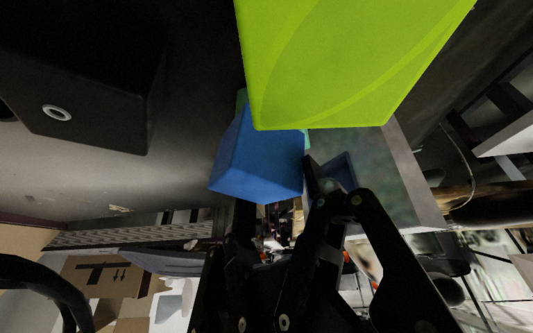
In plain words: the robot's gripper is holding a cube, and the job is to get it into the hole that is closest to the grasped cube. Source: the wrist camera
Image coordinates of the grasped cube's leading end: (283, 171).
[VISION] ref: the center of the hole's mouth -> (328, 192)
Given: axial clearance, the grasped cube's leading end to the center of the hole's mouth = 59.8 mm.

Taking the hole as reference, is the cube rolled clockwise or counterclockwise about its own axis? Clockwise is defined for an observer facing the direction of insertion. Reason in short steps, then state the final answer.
Across its leading end, its midline runs from (280, 201) to (286, 146)
Matched to the hole, that would run from (282, 200) to (284, 147)
So it's rolled about 6° clockwise
=> Clockwise
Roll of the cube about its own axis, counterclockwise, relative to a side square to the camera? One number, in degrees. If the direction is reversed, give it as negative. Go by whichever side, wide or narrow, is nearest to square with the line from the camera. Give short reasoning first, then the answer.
Across its leading end, its midline runs from (280, 201) to (286, 146)
Square to the camera, that would run from (272, 199) to (294, 143)
So it's rolled about 28° counterclockwise
=> +28
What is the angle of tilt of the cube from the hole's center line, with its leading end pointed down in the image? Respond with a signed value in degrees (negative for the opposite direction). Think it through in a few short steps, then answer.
Leading end at (283, 171)
50 mm back along its center line: (233, 152)
If it were straight, that would be at (230, 160)
The difference has a component of 8.5 px up in the image
At about 1.25 px/mm, that's 8.5 / 1.25 = 6.8 mm
Its rear end leans asin(6.8 / 50) = 8° that way, so its leading end points down in the image
=> +8
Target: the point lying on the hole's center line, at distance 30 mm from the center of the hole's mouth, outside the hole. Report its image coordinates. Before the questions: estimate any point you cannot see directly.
(306, 188)
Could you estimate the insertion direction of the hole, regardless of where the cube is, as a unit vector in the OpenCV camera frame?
[0.89, 0.20, 0.41]
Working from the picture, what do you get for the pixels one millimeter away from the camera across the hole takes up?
0.7
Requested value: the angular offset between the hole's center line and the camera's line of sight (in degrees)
45°
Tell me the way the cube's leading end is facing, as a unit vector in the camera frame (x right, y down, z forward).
[0.85, 0.33, 0.41]
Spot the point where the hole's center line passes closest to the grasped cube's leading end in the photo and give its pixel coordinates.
(280, 183)
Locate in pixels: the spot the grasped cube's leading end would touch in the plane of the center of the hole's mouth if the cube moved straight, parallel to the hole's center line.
(331, 182)
